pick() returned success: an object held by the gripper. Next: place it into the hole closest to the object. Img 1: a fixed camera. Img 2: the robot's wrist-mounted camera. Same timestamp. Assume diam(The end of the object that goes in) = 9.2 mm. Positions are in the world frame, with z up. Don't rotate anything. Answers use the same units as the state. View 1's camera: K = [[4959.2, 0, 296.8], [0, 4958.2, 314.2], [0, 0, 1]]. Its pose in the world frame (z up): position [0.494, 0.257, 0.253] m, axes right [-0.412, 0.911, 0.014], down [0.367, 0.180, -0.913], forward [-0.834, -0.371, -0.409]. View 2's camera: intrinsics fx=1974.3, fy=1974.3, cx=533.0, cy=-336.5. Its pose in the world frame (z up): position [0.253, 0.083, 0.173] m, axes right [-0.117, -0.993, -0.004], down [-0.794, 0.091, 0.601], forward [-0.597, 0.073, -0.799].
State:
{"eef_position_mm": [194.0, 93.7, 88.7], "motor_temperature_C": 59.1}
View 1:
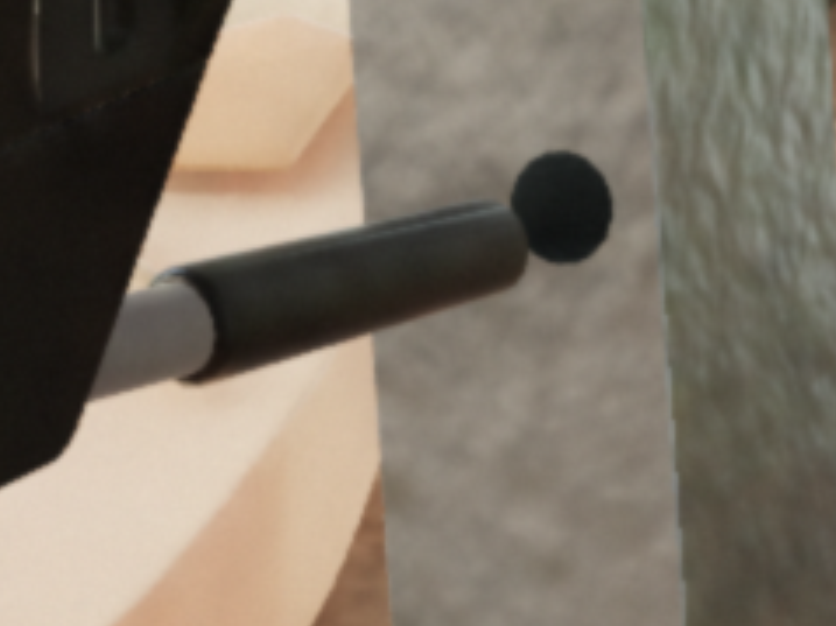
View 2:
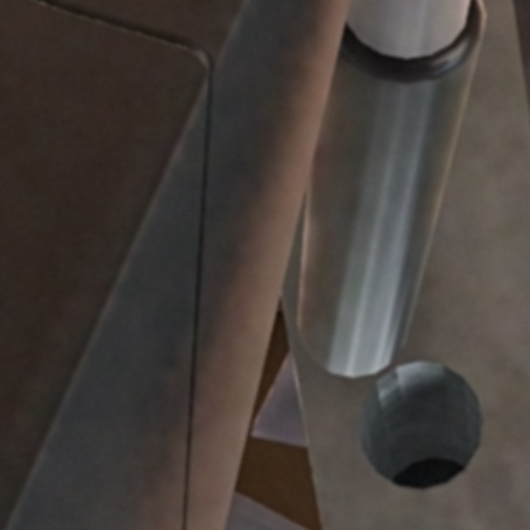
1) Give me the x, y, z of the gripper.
[194.0, 93.7, 88.7]
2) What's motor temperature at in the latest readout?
59.1 C
